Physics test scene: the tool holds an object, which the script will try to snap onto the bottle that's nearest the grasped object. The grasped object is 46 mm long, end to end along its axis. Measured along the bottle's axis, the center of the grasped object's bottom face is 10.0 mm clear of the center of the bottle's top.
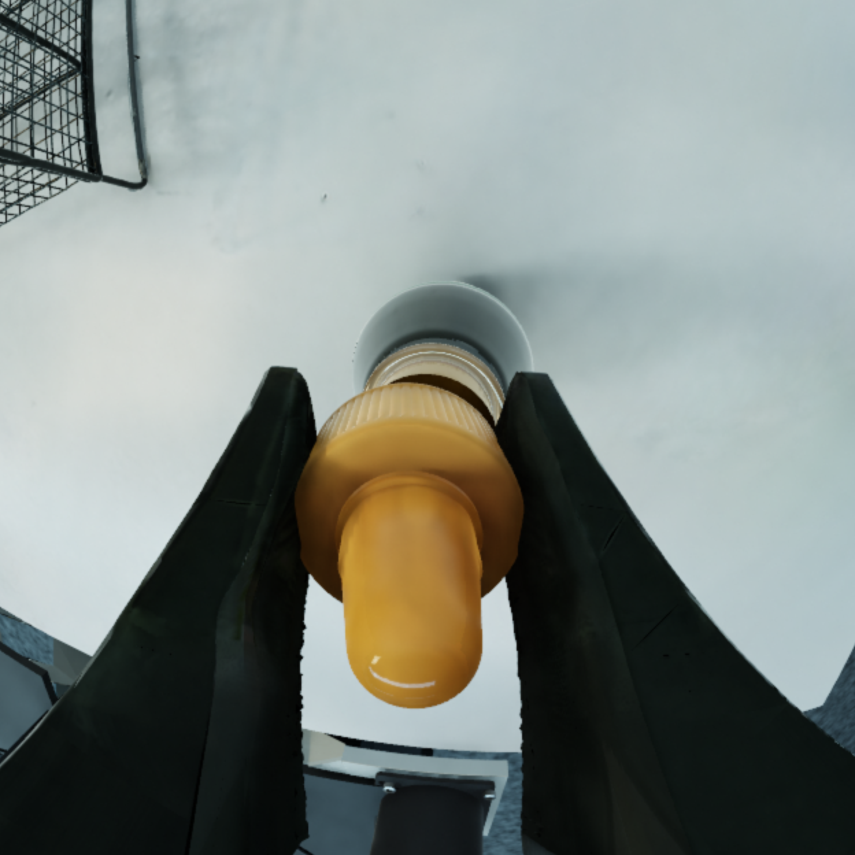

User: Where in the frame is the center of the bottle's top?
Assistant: (426, 443)

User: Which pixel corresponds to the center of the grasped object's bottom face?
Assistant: (406, 475)

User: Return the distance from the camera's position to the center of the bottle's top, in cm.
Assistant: 9.1 cm

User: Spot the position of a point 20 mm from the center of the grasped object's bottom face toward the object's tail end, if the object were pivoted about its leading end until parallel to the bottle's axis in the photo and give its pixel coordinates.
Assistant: (389, 534)

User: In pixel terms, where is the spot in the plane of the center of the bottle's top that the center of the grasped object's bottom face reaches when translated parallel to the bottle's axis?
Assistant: (412, 455)

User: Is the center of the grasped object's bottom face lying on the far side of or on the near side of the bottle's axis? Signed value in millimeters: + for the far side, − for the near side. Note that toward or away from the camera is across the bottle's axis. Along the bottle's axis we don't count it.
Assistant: 2.7

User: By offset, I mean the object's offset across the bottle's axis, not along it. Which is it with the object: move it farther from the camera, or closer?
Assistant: Move it closer to the camera, 2.7 mm.

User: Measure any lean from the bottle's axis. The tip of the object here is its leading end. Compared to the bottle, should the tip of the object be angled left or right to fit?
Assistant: Right.

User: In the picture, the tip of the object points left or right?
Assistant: left

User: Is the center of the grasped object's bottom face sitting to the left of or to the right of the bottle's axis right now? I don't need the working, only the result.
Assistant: Left

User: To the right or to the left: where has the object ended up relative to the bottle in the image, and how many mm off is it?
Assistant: To the left, 1.8 mm
